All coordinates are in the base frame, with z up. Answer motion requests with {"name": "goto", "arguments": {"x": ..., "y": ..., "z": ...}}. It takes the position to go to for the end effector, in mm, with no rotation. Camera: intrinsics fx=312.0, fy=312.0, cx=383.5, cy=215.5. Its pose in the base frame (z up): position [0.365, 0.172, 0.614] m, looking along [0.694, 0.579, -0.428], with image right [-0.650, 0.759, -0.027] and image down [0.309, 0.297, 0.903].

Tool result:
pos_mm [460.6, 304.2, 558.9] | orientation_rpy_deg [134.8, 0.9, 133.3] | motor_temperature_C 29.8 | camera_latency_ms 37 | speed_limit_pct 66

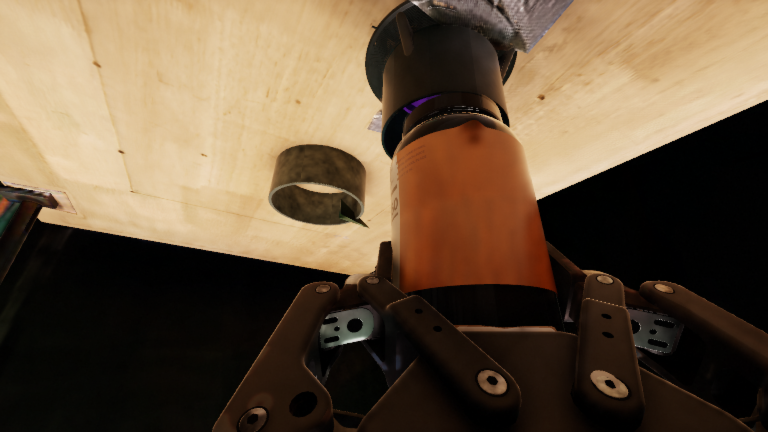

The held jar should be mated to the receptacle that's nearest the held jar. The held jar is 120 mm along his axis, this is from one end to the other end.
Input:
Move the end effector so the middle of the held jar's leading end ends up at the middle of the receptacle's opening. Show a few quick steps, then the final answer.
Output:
Now at [460.6, 304.2, 558.9]
Move by [13.2, 10.3, -4.7]
x: 460.6 + 13.2 = 473.8
y: 304.2 + 10.3 = 314.5
z: 558.9 - 4.7 = 554.2
Final answer: {"name": "goto", "arguments": {"x": 473.8, "y": 314.5, "z": 554.2}}
